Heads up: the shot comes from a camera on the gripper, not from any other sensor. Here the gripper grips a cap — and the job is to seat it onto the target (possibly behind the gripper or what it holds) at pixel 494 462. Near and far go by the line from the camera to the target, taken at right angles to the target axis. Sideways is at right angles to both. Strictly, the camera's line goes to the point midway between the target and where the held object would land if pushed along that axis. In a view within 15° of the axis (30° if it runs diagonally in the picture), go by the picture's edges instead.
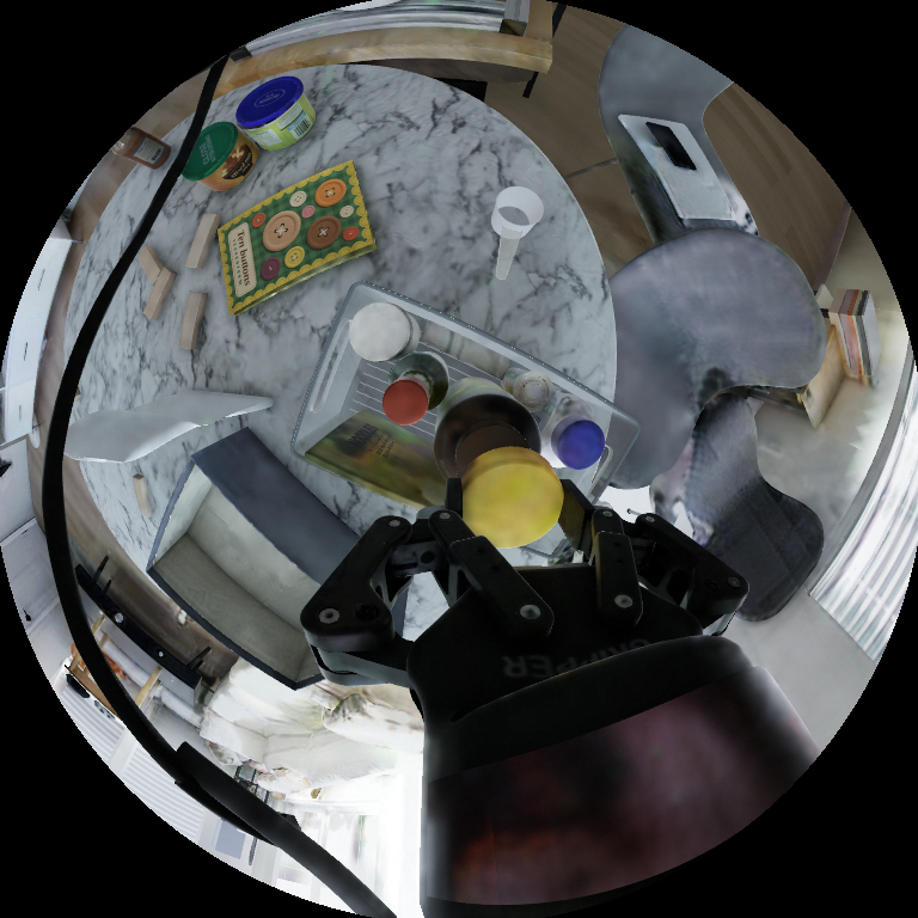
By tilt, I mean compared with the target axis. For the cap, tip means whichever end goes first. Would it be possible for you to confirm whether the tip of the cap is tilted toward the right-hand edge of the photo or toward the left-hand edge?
It is tilted toward the right-hand edge.
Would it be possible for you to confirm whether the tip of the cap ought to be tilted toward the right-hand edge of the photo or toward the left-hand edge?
It ought to be tilted toward the left-hand edge.
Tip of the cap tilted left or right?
Right
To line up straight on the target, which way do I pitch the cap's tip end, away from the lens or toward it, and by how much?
Away from the lens, 7°
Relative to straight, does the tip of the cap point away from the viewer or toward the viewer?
toward
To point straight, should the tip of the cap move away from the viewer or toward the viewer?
away
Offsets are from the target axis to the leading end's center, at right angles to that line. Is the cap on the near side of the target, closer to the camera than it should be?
No
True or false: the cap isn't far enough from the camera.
False
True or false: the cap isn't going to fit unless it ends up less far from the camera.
True
